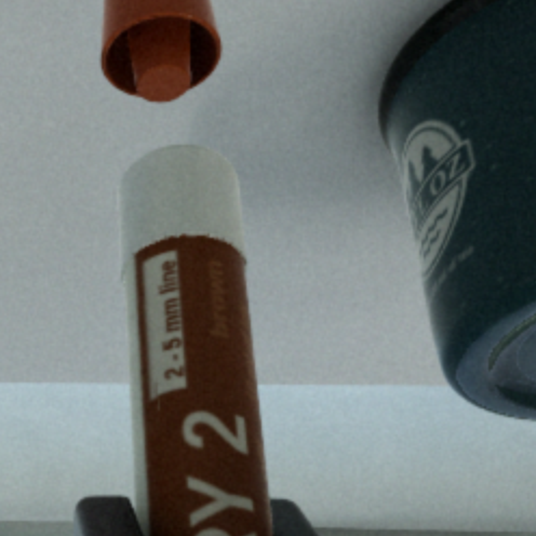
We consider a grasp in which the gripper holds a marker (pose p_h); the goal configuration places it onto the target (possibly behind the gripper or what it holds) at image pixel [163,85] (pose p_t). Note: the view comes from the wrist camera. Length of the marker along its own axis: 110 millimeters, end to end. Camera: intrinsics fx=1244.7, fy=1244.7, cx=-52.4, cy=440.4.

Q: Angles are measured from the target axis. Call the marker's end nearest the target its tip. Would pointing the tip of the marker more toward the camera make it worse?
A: No
